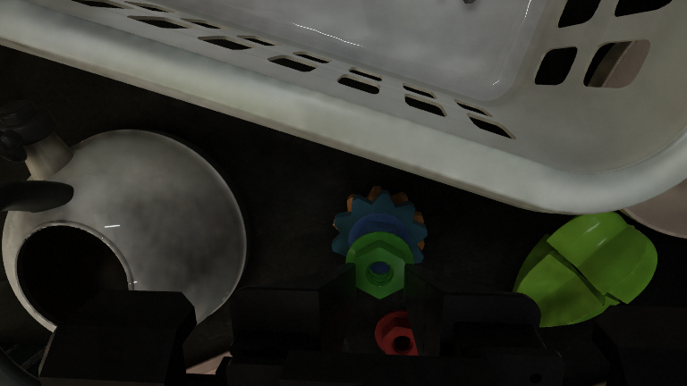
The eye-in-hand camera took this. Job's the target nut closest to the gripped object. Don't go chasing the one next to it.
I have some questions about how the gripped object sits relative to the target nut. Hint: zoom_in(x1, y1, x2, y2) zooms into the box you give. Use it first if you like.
zoom_in(310, 210, 420, 320)
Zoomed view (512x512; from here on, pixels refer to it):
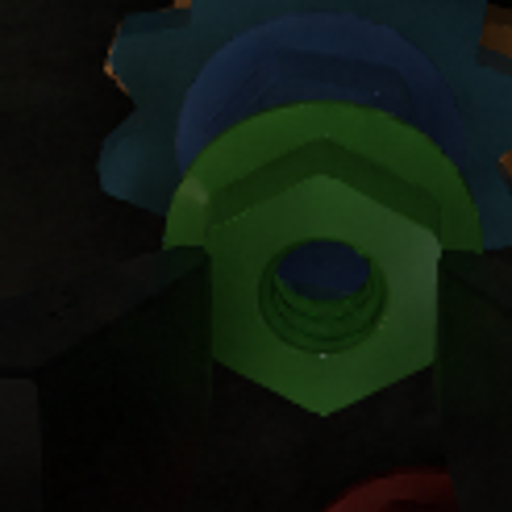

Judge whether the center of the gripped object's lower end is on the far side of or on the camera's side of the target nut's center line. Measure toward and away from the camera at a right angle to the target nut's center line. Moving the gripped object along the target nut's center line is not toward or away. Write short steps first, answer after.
Leading end at [322, 244], target nut at [320, 187]
Gap along the axis ≈ 8.6 mm
Pushed straight on, it lands at [322, 212]
Its miss has a component of 24.3 px away from the camera
Scale that way ≈ 8.29 px/mm
Offset = 24.3 / 8.29 = 2.9 mm
=> far side

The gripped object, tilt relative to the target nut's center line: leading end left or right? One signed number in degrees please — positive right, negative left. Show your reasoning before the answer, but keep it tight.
Leading end at [322, 244]
10 mm back along its center line: [322, 287]
If it were straight, that would be at [323, 285]
The difference has a component of 1.2 px left
At about 9.78 px/mm, that's 1.2 / 9.78 = 0.1 mm
Its tail end leans asin(0.1 / 10) = 1° that way, so its leading end points right
=> 1
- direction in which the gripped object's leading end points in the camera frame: [0.09, -0.27, 0.96]
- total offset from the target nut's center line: 2.9 mm
